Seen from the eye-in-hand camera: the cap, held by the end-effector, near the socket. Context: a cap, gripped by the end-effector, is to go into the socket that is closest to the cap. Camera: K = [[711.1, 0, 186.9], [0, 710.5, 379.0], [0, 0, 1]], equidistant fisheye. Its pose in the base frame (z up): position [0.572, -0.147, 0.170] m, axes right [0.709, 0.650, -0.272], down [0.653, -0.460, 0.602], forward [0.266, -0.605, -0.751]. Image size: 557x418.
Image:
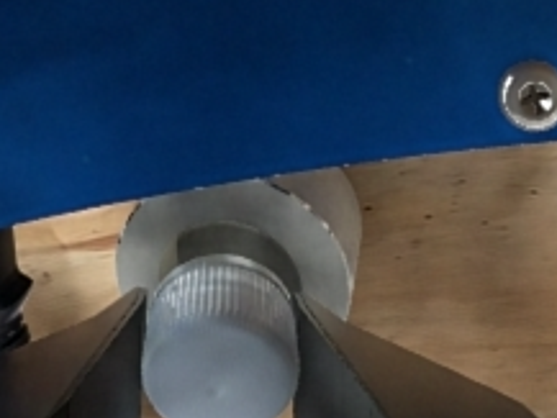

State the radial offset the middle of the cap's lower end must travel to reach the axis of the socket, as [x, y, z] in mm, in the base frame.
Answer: [-2.3, 1.8, 0.0]
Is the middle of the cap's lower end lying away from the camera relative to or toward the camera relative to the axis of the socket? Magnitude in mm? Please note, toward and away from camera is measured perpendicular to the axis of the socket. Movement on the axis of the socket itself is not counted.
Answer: away, 2.6 mm
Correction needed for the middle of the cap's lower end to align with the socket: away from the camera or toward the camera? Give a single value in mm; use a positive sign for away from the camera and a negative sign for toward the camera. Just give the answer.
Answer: -2.6
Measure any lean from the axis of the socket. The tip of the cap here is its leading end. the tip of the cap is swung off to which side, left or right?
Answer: left
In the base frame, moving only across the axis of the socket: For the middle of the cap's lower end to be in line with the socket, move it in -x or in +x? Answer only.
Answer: -x
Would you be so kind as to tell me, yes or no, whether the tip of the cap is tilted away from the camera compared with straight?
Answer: Yes
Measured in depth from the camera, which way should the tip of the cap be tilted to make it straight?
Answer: Toward the camera
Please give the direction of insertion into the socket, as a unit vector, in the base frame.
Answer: [0.00, 0.00, -1.00]
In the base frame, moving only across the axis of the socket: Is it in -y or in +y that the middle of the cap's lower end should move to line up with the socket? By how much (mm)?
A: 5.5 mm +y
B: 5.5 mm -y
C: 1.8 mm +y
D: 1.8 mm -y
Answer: C
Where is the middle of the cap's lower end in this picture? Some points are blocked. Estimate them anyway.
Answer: (221, 317)
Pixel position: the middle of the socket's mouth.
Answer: (228, 287)
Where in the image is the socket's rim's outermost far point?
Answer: (205, 340)
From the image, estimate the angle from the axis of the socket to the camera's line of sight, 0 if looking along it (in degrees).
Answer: 33°
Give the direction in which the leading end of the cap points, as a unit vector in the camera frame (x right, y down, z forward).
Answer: [0.05, -0.61, 0.79]
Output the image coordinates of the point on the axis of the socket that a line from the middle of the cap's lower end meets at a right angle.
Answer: (220, 306)
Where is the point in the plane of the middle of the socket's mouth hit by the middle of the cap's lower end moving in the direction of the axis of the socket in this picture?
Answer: (230, 298)
